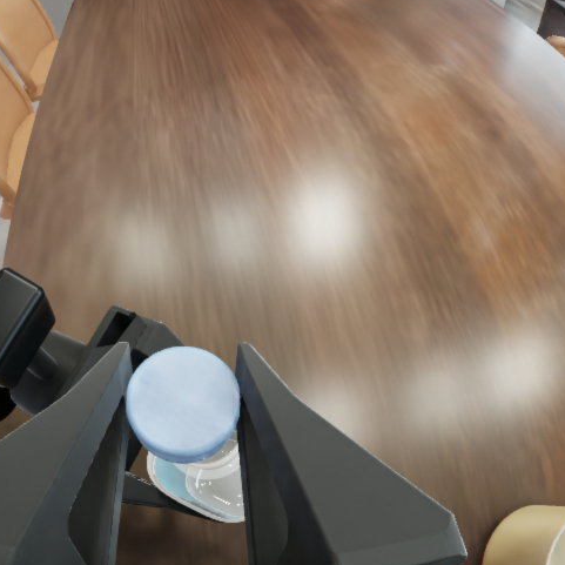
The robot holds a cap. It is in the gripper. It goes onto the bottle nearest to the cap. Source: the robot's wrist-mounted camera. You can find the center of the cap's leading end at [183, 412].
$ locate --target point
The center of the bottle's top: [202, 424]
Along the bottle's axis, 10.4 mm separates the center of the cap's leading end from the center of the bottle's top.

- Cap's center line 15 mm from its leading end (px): [183, 399]
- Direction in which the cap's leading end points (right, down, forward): [-0.01, 0.51, 0.86]
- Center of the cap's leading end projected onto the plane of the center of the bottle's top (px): [189, 420]
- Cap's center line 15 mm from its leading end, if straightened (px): [173, 399]

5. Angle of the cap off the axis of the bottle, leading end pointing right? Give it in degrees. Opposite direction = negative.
-9

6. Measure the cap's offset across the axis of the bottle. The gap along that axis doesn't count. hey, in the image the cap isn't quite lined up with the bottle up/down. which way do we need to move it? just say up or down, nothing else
down

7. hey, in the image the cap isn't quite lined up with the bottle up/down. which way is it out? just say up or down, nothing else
up
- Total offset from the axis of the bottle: 4.4 mm
